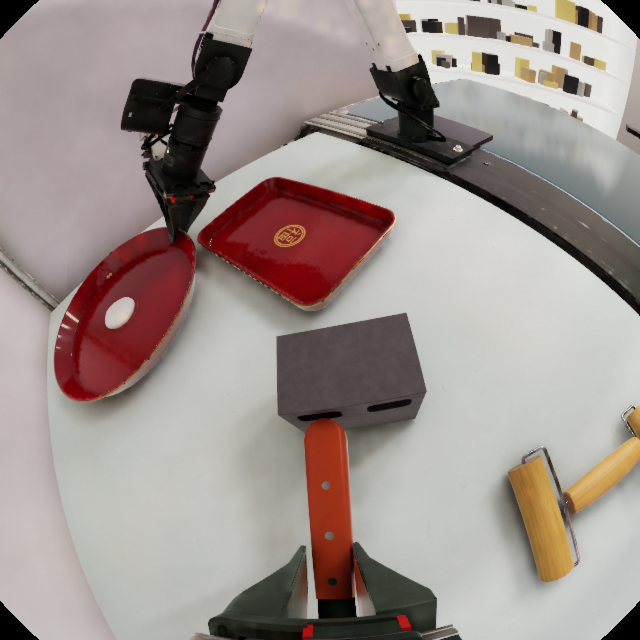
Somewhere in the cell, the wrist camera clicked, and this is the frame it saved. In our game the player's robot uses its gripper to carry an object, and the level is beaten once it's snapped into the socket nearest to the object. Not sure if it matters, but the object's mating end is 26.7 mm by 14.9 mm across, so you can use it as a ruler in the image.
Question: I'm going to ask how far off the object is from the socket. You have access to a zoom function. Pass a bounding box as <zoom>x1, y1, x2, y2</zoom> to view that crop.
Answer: <zoom>230, 390, 410, 570</zoom>
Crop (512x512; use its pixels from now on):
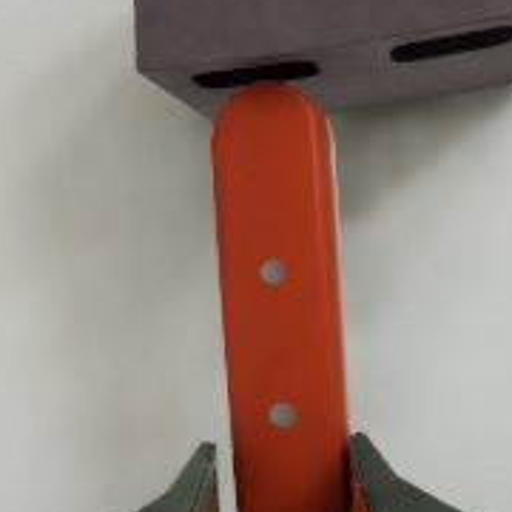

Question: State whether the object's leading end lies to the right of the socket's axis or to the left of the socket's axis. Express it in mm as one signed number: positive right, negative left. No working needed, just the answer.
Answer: 2.6

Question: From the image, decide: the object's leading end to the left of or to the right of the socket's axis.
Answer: right

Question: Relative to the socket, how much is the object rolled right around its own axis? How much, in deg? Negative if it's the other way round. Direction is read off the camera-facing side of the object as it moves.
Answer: 0

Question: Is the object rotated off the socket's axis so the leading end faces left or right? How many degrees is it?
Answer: right, 1°

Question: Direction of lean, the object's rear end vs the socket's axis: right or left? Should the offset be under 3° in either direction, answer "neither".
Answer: neither

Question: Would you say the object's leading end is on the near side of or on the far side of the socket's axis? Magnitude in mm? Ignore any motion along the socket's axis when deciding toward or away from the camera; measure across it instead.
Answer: Can't tell exactly from this view: probably between 4.0 mm to the near side and 8.0 mm to the far side. I'd look again from closer, or from another side.

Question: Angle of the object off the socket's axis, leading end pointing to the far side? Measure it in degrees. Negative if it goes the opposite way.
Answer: 6

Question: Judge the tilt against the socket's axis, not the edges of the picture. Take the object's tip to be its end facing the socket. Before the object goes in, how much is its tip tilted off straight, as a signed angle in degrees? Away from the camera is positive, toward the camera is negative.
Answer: +6°
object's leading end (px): (268, 90)
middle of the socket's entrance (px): (256, 75)
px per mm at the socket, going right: 4.4
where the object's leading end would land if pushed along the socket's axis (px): (267, 74)
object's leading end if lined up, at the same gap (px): (257, 91)
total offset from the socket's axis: 2.6 mm
